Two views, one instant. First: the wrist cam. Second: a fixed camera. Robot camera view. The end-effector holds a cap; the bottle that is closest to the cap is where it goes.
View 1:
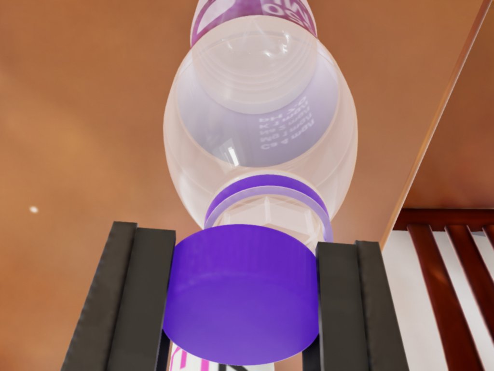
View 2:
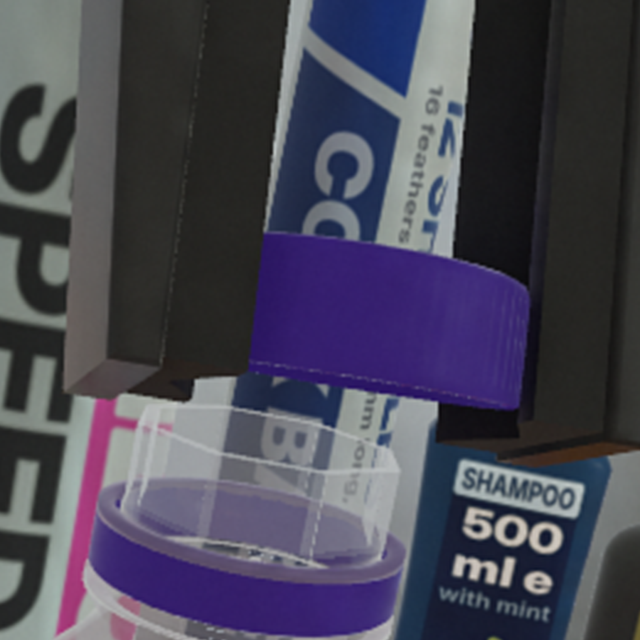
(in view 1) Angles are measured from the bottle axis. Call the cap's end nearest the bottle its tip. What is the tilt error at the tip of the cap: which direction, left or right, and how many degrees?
Right, 2.7°
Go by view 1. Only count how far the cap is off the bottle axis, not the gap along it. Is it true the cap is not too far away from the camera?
Yes
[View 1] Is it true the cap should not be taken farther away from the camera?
No
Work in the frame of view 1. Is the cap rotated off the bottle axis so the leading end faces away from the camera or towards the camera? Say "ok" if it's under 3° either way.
Towards
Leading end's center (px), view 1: (242, 277)
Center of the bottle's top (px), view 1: (269, 267)
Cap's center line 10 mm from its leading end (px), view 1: (240, 318)
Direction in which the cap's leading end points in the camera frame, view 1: [0.03, -0.67, 0.74]
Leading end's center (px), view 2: (351, 383)
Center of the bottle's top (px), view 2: (269, 436)
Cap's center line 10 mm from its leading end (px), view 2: (367, 282)
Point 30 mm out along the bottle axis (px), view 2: (328, 133)
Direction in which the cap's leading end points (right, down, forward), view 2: [-0.16, 0.99, -0.01]
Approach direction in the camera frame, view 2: [-0.19, 0.97, 0.17]
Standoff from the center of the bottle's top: 0.0069 m
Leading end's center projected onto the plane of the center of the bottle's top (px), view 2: (338, 451)
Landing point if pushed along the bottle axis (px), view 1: (242, 256)
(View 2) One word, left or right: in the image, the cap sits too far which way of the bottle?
right
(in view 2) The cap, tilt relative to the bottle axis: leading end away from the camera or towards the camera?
Towards
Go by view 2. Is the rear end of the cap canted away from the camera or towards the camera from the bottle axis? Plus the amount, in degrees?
10.3° away
